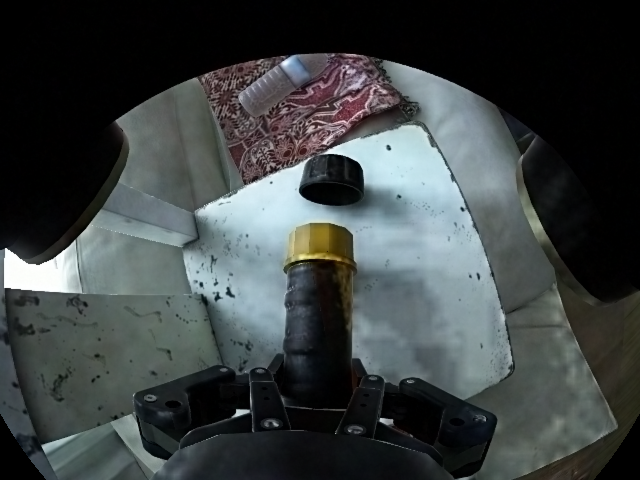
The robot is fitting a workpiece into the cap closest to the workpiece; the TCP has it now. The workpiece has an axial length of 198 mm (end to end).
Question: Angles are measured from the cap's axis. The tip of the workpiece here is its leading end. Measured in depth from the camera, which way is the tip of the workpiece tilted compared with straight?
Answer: Away from the camera

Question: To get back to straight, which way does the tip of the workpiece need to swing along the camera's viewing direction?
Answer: Toward the camera

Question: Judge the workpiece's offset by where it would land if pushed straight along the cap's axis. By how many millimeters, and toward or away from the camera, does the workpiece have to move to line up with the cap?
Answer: 9 mm away from the camera.

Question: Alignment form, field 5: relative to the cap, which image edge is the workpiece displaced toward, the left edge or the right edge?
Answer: Left edge

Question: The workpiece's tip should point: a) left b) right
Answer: b

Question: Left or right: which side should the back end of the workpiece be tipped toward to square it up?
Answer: Left
